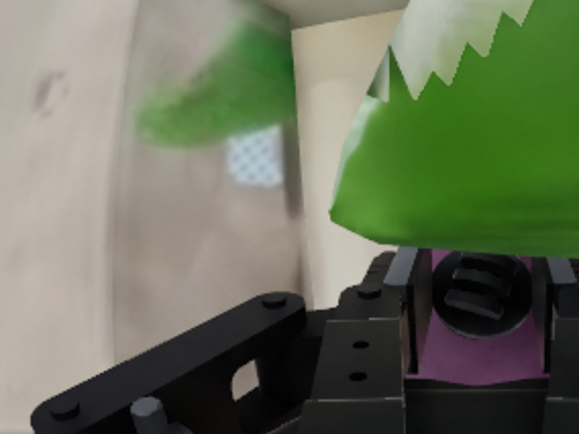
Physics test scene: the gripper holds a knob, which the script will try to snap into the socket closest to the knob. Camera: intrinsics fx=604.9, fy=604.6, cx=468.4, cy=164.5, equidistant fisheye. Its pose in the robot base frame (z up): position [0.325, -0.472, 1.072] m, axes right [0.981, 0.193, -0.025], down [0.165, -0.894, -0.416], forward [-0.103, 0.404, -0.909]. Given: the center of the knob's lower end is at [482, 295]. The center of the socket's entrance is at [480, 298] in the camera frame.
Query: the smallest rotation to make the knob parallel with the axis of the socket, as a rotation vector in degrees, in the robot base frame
[1, 1, 0]
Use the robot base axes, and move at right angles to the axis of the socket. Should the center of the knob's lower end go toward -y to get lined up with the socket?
No
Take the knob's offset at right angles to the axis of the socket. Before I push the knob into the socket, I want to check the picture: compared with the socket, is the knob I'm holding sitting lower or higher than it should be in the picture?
lower
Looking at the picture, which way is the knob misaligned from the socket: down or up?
Down
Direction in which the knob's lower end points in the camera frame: [0.03, 0.43, 0.90]
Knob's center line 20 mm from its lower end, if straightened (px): [481, 278]
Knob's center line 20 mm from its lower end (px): [481, 277]
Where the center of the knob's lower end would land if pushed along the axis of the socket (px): [482, 309]
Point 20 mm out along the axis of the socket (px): [479, 283]
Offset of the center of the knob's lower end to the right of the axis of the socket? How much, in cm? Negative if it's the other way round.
0.06
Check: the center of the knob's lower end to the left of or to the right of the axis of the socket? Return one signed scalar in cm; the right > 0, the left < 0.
0.06
